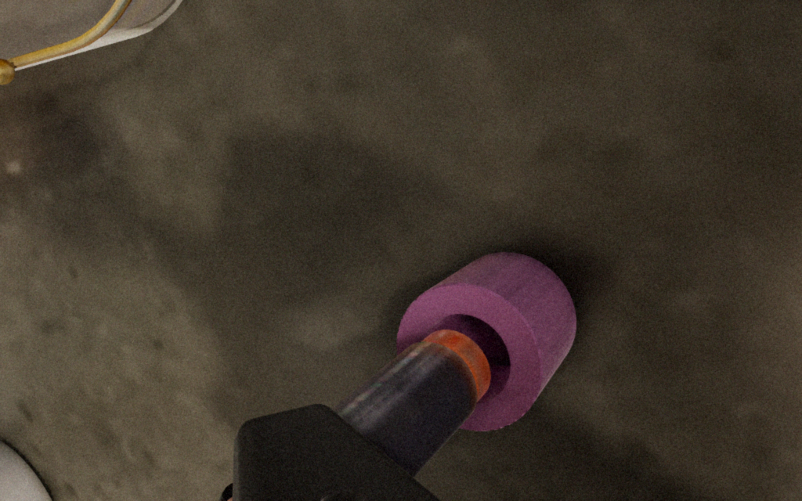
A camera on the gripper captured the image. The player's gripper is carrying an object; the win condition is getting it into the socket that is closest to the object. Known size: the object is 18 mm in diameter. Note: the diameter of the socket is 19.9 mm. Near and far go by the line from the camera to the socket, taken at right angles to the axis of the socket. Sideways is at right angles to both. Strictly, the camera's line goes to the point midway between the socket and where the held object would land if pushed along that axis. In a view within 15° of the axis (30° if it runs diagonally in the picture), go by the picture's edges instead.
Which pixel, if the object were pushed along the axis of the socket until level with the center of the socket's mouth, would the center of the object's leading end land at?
(462, 358)

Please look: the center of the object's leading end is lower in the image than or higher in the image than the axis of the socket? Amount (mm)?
0 mm

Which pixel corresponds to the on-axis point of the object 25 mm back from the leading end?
(388, 428)

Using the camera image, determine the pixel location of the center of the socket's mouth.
(464, 359)

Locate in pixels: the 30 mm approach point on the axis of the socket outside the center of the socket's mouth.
(400, 420)

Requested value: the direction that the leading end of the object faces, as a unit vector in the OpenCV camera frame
[0.54, -0.32, 0.78]

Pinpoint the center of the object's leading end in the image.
(455, 365)

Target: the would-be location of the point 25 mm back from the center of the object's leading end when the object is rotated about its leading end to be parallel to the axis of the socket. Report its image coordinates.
(400, 416)

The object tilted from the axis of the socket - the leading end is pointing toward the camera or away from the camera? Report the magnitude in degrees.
toward, 9°

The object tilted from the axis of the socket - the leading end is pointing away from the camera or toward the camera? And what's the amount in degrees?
toward, 9°
